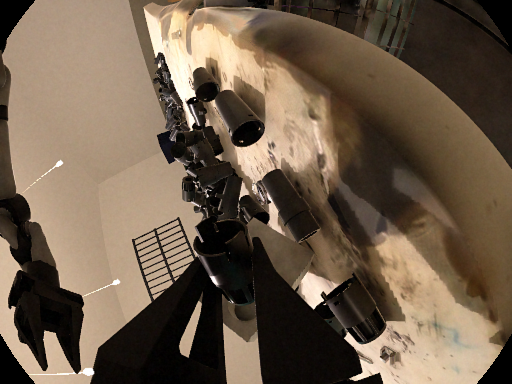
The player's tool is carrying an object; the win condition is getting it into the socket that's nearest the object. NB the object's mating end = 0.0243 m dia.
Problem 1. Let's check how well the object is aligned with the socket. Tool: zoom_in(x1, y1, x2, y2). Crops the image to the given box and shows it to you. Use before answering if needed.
zoom_in(180, 160, 350, 330)
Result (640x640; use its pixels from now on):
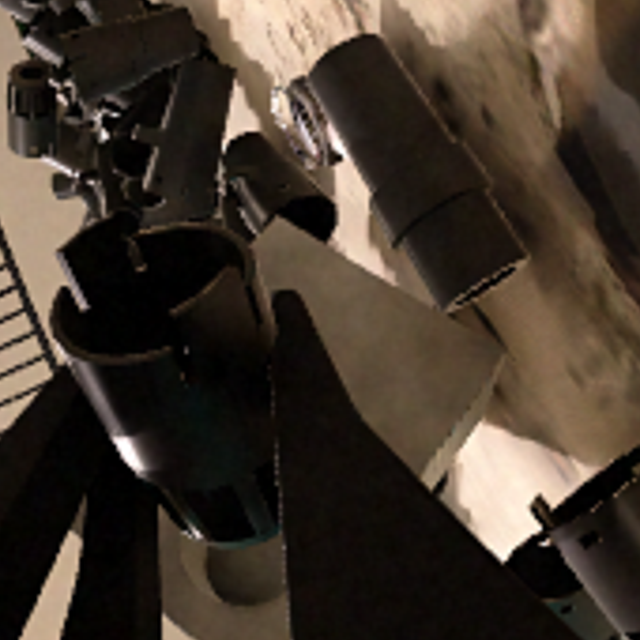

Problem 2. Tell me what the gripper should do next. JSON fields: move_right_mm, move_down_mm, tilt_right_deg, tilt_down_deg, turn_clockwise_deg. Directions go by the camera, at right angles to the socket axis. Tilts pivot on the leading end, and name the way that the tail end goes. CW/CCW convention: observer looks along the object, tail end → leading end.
{"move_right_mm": -5.7, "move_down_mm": 1.0, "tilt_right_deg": 8, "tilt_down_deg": 21, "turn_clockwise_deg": 0}

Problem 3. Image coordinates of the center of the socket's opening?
(244, 543)

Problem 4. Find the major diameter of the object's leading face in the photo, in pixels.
150 px

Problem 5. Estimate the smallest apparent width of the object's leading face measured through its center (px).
113 px

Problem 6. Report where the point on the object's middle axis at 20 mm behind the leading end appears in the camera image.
(198, 397)

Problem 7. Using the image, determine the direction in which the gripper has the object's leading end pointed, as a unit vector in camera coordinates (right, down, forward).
[0.23, 0.87, 0.43]

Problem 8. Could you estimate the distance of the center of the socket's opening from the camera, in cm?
15.3 cm

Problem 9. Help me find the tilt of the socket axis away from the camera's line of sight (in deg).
13°

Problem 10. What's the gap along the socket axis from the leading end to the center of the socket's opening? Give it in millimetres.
Can't tell exactly when looking along the axis: roughly 35 to 52 mm. A look from the side would settle it.

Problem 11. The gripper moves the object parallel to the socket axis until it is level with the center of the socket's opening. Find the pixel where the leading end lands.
(274, 538)
